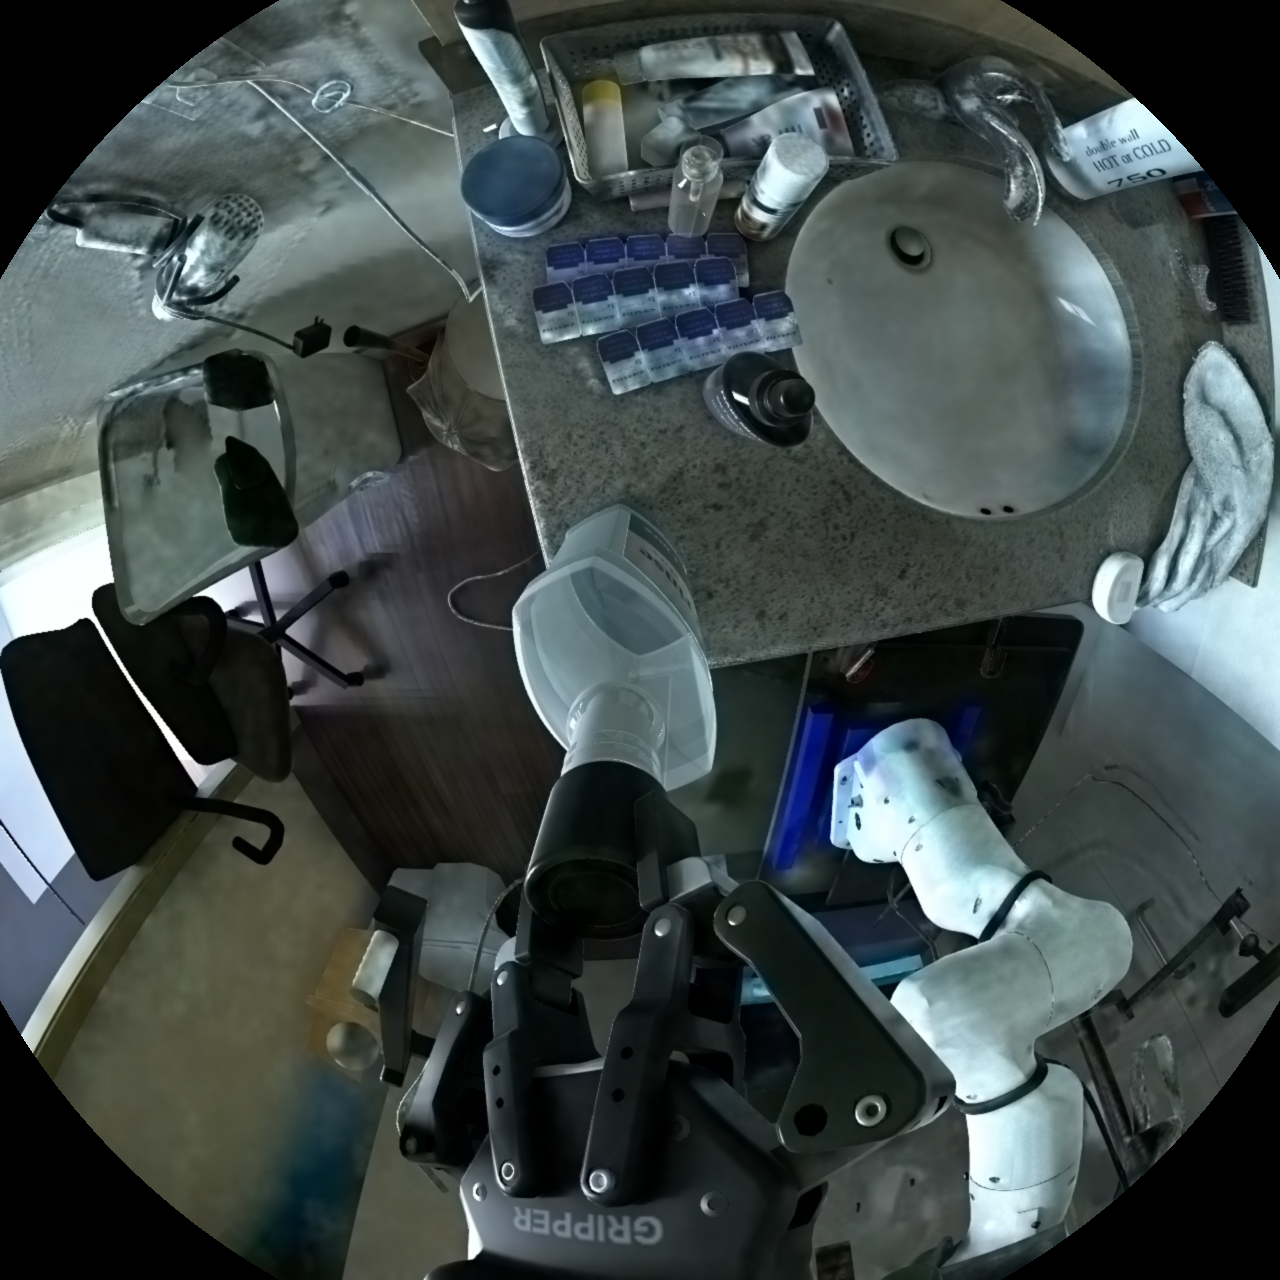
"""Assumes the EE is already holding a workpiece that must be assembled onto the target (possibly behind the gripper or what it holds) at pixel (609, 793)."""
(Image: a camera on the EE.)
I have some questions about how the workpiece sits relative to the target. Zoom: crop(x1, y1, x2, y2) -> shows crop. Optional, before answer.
crop(510, 690, 740, 920)
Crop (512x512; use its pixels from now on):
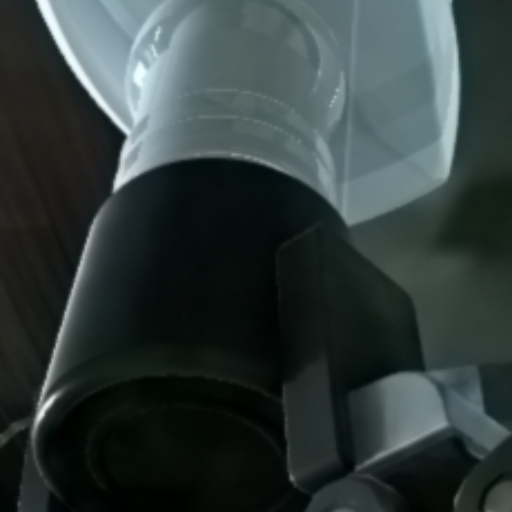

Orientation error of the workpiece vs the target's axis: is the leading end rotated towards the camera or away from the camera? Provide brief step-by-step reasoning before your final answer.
If it were straight, the workpiece would be seen about 45° from end-on
It's seen about 41° from end-on
Its rear end leans 45 - 41 = 4° towards the camera, so its leading end points away from the camera
Answer: away

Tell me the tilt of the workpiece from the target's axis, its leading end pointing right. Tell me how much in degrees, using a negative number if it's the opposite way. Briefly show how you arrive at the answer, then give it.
Leading end at (222,265)
30 mm back along its center line: (201,411)
If it were straight, that would be at (207,421)
The difference has a component of 7.2 px left
At about 7.66 px/mm, that's 7.2 / 7.66 = 0.9 mm
Its rear end leans asin(0.9 / 30) = 2° that way, so its leading end points right
Answer: 2

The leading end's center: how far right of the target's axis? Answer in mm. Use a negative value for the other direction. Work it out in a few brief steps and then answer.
Leading end at (222,265), target at (222,231)
Gap along the axis ≈ 9.3 mm
Pushed straight on, it lands at (226,224)
Its miss has a component of 3.2 px right
Scale that way ≈ 6.35 px/mm
Offset = 3.2 / 6.35 = 0.5 mm
Answer: 0.5

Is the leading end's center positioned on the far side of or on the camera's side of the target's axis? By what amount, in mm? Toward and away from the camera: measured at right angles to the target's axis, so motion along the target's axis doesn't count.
camera's side, 1.6 mm

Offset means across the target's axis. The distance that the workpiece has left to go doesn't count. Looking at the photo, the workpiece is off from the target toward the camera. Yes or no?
Yes
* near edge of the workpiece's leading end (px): (233,155)
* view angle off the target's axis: 43°
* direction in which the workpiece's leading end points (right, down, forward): [0.04, -0.37, 0.93]
